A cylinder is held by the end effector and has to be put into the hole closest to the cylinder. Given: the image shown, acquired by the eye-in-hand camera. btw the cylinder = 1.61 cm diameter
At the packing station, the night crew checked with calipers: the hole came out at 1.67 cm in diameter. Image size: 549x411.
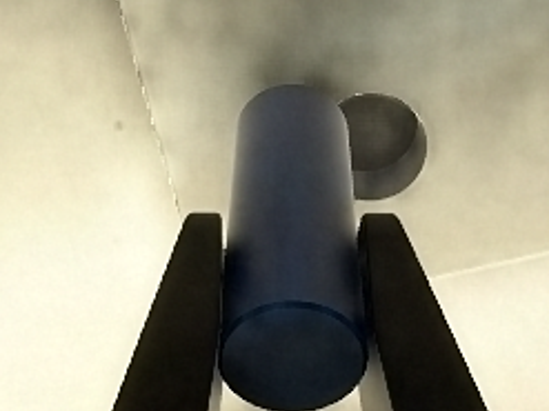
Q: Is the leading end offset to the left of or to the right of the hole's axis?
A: Left
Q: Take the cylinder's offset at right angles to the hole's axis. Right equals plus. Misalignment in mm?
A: -11 mm
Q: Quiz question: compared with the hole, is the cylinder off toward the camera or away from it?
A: Toward it
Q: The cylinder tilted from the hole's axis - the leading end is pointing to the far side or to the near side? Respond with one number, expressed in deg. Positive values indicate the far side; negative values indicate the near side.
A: -13
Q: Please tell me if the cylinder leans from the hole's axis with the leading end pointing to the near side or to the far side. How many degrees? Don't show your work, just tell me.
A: Near side, 13°
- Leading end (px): (291, 132)
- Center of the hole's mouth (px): (371, 147)
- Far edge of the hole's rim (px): (374, 200)
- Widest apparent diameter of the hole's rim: 112 px
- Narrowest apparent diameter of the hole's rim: 105 px
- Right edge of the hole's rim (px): (427, 143)
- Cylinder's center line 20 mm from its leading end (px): (291, 209)
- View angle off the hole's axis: 18°
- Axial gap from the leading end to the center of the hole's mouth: 5 mm
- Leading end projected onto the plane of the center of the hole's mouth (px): (292, 122)
